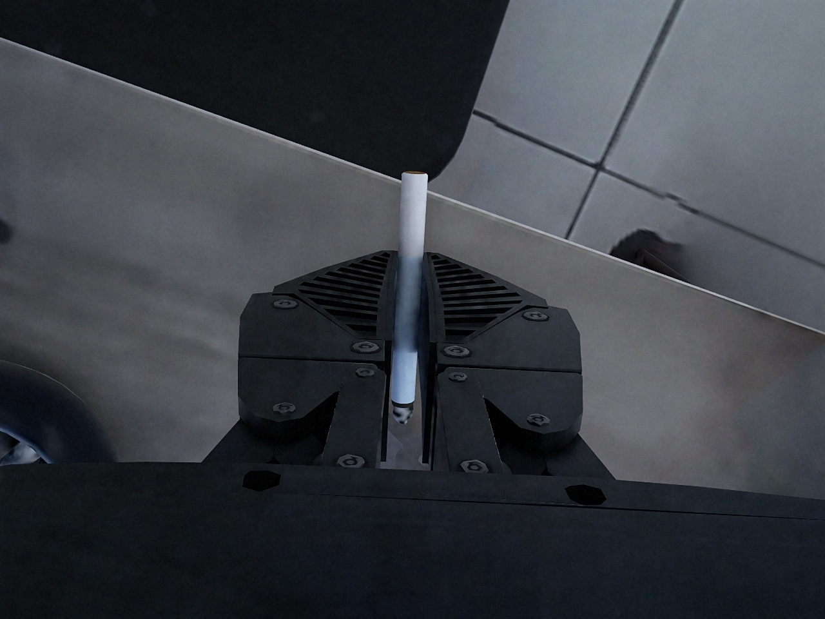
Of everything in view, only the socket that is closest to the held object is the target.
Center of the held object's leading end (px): [401, 422]
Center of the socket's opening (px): [438, 460]
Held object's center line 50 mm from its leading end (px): [410, 249]
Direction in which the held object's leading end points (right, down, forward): [-0.05, 0.95, 0.31]
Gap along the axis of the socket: 5.3 mm
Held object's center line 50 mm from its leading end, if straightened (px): [410, 247]
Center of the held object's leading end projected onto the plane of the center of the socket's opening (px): [400, 439]
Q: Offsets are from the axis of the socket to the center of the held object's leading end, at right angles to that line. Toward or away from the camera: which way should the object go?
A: Toward the camera
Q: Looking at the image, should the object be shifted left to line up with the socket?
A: No
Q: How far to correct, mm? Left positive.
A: -10.6 mm
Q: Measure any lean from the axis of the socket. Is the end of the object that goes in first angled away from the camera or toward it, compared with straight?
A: away
